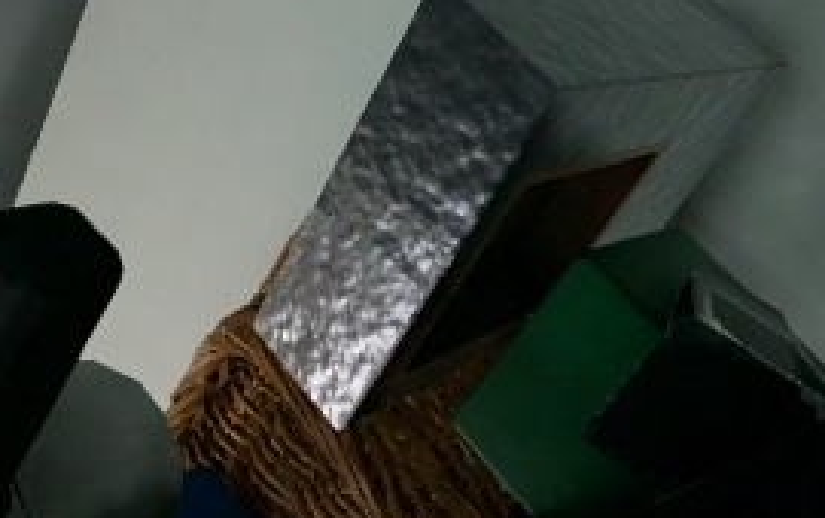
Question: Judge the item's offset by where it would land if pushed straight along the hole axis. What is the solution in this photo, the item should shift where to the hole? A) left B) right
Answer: B

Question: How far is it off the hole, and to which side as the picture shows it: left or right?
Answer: 4 mm to the left

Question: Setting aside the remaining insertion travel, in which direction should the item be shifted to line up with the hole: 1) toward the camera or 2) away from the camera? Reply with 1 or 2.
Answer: 1

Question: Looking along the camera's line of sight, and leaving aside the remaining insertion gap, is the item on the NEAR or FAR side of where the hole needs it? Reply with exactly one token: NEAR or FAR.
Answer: FAR

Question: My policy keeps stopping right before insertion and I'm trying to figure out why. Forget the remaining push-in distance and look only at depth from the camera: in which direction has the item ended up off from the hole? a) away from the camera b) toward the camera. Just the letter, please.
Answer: a
